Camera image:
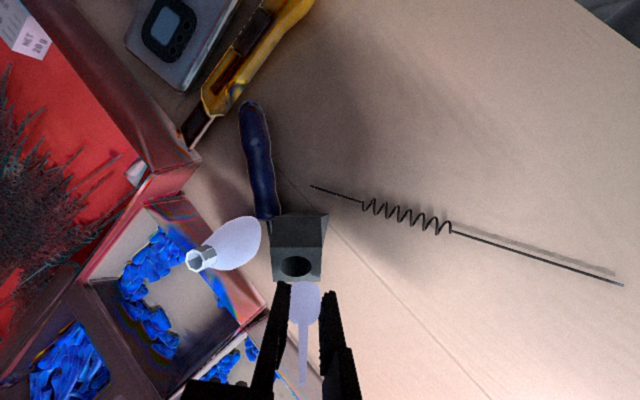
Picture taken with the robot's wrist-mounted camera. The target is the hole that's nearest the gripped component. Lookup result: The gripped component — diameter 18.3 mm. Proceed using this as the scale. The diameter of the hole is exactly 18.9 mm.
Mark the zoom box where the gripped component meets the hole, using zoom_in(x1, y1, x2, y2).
zoom_in(230, 200, 430, 400)
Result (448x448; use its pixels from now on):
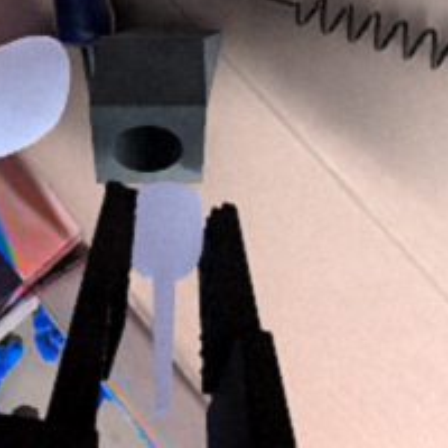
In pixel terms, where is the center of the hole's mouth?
(147, 149)
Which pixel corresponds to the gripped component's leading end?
(165, 205)
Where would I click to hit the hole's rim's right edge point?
(183, 150)
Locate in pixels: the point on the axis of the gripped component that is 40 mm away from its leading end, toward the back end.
(162, 383)
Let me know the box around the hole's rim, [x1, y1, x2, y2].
[111, 125, 182, 172]
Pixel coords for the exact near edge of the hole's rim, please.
(147, 125)
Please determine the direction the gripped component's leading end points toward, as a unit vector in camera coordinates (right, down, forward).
[-0.03, -0.58, 0.82]
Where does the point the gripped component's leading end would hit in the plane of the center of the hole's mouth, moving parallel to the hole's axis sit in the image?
(166, 144)
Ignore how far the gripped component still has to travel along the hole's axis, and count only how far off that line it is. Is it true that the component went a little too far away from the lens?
No
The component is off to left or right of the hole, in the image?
Right
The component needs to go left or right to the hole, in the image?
Left
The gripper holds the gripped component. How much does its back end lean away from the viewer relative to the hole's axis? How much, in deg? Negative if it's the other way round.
-1
